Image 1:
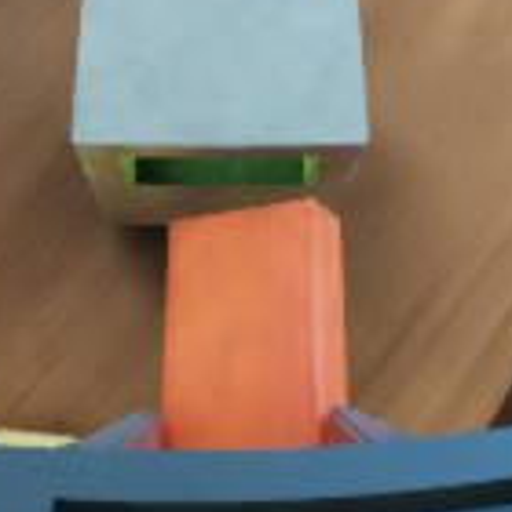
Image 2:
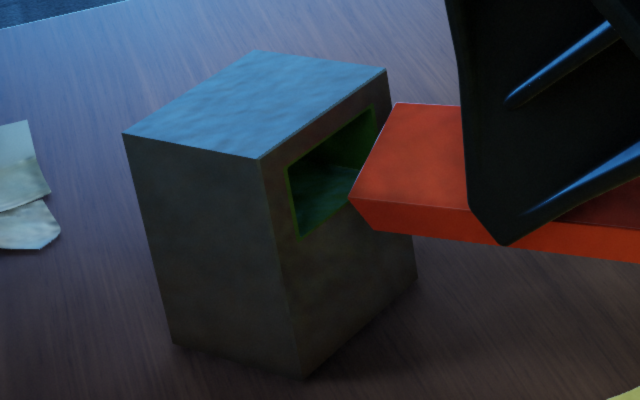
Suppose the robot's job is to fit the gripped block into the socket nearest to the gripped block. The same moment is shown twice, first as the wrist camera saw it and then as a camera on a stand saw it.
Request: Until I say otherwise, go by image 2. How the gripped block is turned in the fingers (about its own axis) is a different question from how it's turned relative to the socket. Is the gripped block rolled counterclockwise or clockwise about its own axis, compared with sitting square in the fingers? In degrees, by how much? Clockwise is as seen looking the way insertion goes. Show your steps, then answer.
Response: Across its leading end, its midline runs from [359, 214] to [408, 118]
Square in the fingers, that would run from [349, 194] to [417, 138]
So it's rolled about 26° counterclockwise
Answer: Counterclockwise, 26°

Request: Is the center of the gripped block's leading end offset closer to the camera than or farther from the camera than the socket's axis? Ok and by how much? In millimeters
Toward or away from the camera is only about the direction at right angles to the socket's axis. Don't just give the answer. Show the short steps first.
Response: Image 2: leading end at [384, 165], socket at [336, 171]
Image 1: leading end at [254, 220], socket at [219, 172]
Let g be the gap along the axis, d the offset away from image 2's camera, and s the offset downward in image 2
s ≈ -3.5 mm
In image 2 it looks 10.8 mm out along the axis: 0.81 g + 0.59 d = 10.8
In image 1 it looks 6.4 mm across the axis (right is positive): 0.84 d - 0.54 s = 6.4
Solving: g = 9.4 mm, d = 5.4 mm
Answer: Farther, 5.4 mm

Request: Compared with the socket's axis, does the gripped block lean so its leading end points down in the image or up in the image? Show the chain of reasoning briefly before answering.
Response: Leading end at [384, 165]
50 mm back along its center line: [568, 182]
If it were straight, that would be at [572, 200]
The difference has a component of 17.0 px up in the image
At about 4.65 px/mm, that's 17.0 / 4.65 = 3.7 mm
Its back end leans asin(3.7 / 50) = 4° that way, so its leading end points down in the image
Answer: Down

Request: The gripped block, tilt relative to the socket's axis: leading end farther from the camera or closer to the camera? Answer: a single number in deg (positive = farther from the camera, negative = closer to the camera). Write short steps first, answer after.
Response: If it were straight, the gripped block would be seen about 56° from end-on
It's seen about 53° from end-on
Its back end leans 56 - 53 = 3° closer to the camera, so its leading end points farther from the camera
Answer: +3

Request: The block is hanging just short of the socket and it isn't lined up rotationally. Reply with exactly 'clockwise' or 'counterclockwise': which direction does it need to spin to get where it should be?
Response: clockwise

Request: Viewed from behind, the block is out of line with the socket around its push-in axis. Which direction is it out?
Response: Counterclockwise
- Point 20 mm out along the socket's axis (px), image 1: [218, 275]
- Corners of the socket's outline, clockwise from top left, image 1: [125, 156], [313, 156], [304, 184], [133, 184]
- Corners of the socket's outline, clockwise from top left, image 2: [286, 168], [370, 107], [381, 174], [300, 238]
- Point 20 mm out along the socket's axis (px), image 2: [405, 185]
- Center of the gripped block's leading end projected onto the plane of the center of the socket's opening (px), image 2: [351, 159]
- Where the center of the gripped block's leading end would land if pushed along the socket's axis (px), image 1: [254, 171]

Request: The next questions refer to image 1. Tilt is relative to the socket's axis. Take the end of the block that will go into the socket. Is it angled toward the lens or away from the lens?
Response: Away from the lens

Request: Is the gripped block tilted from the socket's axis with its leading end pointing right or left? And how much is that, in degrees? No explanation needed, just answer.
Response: 0°
